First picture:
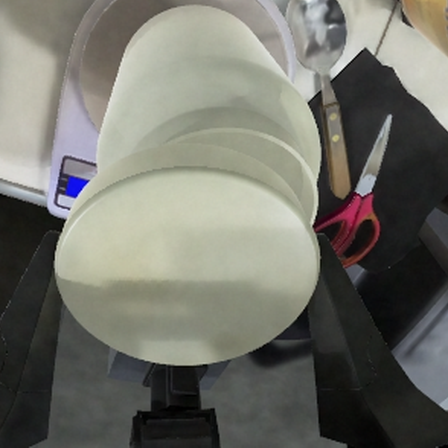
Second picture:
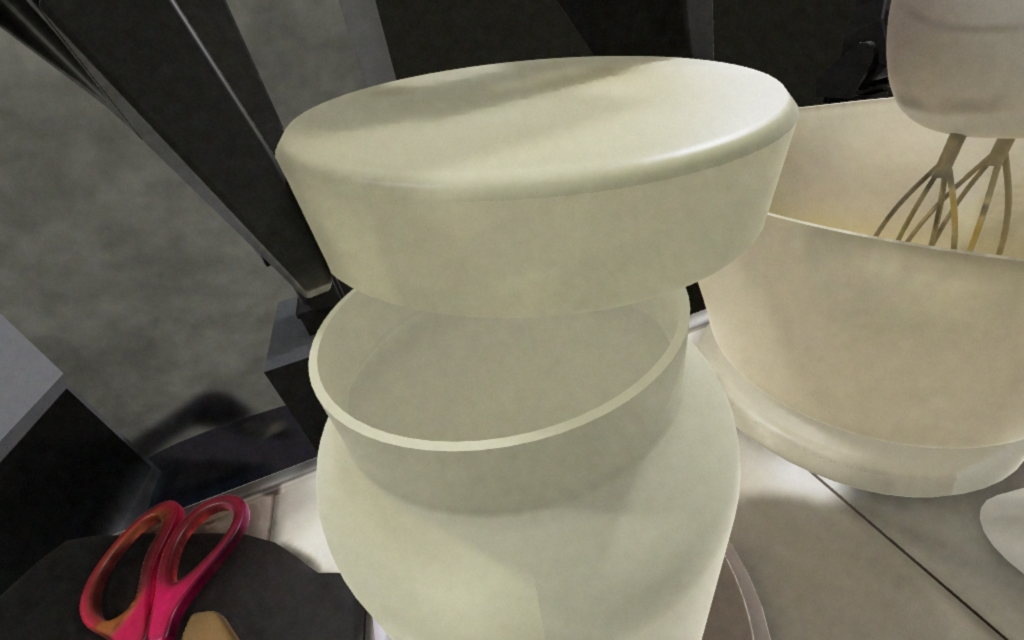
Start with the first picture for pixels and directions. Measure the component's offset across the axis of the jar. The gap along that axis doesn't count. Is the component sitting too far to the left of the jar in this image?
Yes

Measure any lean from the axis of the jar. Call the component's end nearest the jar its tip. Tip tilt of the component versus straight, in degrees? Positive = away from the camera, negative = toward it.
+5.2°
